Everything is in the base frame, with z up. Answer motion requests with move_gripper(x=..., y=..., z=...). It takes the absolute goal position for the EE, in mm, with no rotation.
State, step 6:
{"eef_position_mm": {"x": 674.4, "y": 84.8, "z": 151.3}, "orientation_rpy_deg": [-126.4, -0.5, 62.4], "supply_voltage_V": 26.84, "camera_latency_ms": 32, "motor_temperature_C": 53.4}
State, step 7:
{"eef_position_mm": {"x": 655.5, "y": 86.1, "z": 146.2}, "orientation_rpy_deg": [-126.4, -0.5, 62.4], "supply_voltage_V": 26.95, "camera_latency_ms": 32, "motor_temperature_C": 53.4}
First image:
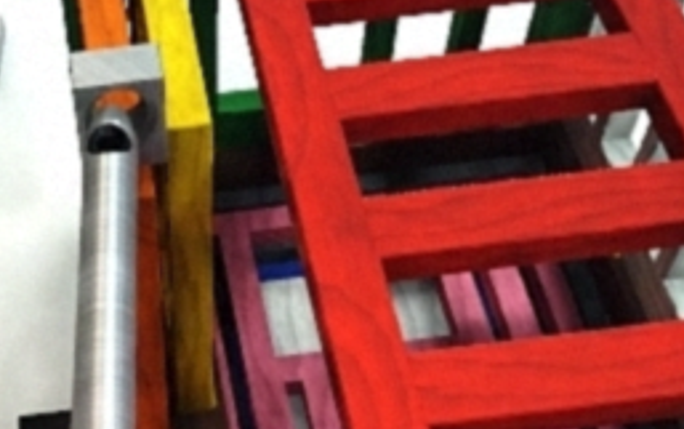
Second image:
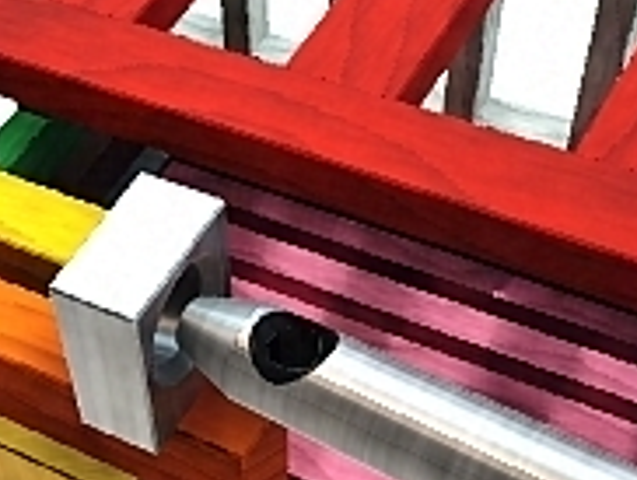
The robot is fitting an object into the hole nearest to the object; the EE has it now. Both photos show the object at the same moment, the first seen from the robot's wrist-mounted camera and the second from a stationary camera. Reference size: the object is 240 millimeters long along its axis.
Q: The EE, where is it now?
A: {"x": 655.5, "y": 86.1, "z": 146.2}
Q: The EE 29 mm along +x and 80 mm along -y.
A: move_gripper(x=684.5, y=6.1, z=146.2)
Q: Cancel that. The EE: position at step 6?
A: {"x": 674.4, "y": 84.8, "z": 151.3}
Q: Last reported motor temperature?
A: 53.4 C
